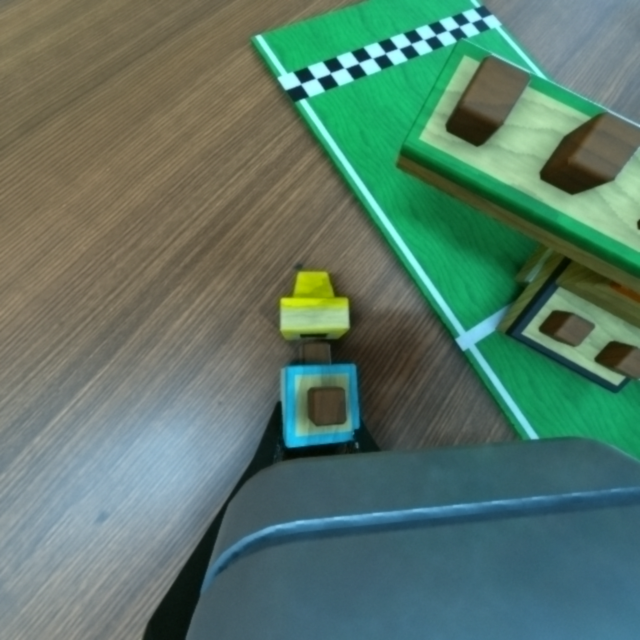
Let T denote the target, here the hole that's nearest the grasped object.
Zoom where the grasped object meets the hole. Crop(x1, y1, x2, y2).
crop(260, 300, 410, 450)
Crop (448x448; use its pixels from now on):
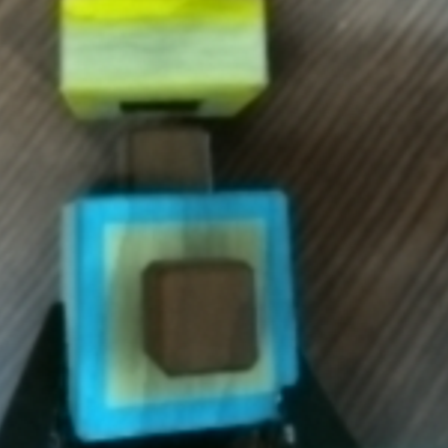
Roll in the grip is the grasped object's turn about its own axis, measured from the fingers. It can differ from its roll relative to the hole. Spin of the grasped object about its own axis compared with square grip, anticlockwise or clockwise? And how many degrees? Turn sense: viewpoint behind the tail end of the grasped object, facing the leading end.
Clockwise, 9 degrees
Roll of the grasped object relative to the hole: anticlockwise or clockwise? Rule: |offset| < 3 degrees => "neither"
Clockwise
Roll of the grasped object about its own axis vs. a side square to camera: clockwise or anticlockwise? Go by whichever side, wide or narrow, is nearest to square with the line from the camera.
Clockwise
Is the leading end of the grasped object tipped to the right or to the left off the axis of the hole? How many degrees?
0 degrees
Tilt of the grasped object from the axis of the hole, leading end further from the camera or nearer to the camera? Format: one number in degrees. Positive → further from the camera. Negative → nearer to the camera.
1
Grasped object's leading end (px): [161, 129]
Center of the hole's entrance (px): [160, 106]
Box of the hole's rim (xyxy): [118, 99, 206, 112]
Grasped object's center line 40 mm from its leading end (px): [168, 383]
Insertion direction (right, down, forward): [-0.03, -0.98, 0.20]
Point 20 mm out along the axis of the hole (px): [163, 226]
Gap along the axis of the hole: 4.0 mm
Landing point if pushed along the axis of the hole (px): [161, 105]
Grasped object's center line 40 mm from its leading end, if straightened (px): [167, 382]
